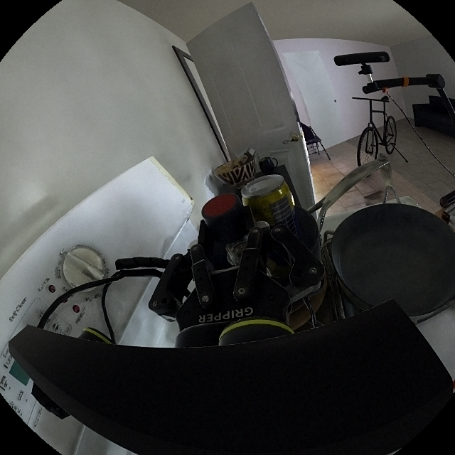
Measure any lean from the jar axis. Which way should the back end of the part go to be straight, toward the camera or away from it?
Away from the camera, by 9°.
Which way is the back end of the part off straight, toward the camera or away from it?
Toward the camera, by 9°.
